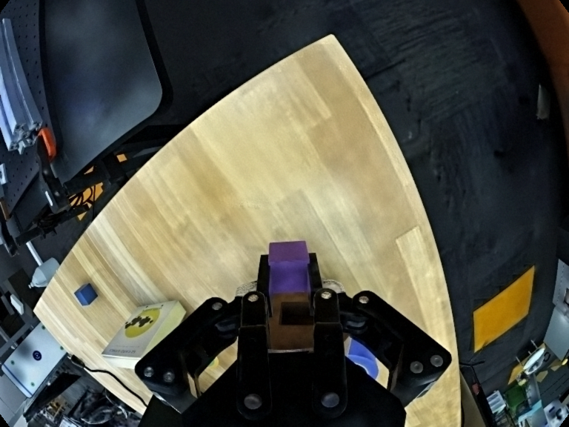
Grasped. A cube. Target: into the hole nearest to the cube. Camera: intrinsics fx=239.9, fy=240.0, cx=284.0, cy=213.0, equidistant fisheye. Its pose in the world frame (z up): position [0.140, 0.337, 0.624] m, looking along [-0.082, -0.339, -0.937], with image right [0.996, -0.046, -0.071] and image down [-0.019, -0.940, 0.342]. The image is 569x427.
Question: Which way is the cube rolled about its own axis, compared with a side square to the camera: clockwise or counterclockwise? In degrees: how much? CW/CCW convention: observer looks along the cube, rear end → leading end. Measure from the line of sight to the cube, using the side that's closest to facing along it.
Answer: 0.7° counterclockwise
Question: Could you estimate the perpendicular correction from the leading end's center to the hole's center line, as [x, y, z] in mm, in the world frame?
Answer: [4.4, 0.0, -4.3]
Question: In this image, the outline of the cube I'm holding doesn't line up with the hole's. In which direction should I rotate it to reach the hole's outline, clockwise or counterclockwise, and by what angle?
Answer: Clockwise, 5.4°.
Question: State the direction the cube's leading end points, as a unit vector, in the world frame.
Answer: [0.00, -1.00, -0.04]
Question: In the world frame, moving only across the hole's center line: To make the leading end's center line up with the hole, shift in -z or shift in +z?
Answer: -z
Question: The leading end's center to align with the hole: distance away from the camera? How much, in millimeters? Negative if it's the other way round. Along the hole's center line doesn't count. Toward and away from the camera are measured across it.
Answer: 4.1
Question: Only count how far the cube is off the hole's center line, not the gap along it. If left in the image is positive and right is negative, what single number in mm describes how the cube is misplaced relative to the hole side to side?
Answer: +4.6 mm
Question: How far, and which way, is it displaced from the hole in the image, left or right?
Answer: 4.6 mm left
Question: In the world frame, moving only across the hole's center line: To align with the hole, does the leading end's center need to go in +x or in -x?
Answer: +x
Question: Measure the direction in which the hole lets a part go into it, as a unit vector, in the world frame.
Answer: [0.00, -1.00, 0.00]
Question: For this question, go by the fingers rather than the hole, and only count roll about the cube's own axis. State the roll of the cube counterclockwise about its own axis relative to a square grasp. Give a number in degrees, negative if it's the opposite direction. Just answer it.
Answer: 1.5
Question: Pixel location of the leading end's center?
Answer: (289, 281)
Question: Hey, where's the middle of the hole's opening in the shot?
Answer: (297, 312)
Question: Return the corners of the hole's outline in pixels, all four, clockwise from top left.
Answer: (281, 301), (313, 301), (314, 324), (278, 324)
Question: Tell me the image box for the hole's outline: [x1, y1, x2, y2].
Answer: [278, 301, 314, 324]
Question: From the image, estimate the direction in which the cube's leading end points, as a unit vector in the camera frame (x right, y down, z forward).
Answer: [0.05, 0.93, 0.37]
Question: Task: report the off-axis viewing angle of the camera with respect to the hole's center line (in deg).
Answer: 46.3
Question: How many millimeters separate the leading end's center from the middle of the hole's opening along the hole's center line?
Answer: 35.3 mm
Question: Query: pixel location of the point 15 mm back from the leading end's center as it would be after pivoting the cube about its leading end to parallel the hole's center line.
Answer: (289, 263)
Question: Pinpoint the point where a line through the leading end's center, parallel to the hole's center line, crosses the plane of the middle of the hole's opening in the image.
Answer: (291, 316)
